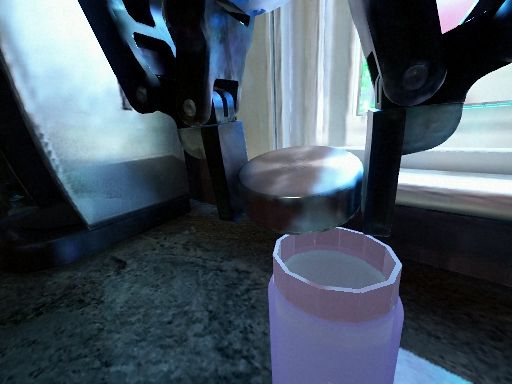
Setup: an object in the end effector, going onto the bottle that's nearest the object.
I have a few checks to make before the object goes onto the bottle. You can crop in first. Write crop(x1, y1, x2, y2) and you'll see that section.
crop(120, 74, 430, 384)
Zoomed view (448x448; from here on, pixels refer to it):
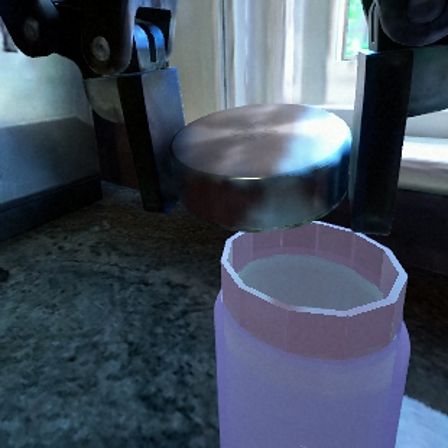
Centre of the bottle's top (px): (306,255)
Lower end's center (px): (257,178)
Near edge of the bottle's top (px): (313,314)
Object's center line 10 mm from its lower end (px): (255,146)
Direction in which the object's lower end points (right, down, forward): [0.16, 0.86, 0.49]
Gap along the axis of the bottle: 12.7 mm
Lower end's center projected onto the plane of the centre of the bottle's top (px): (257,221)
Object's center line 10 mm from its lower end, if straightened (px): (257,142)
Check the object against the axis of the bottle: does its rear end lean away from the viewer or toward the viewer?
Toward
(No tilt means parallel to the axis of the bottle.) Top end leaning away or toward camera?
toward
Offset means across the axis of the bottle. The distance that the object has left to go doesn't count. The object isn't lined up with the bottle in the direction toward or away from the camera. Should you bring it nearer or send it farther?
Nearer
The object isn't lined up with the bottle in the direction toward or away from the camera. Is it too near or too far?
Too far
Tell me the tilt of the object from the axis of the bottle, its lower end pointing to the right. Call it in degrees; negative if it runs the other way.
+3
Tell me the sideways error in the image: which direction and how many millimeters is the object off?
Left, 11.9 mm
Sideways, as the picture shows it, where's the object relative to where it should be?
Too far left
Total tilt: 15°
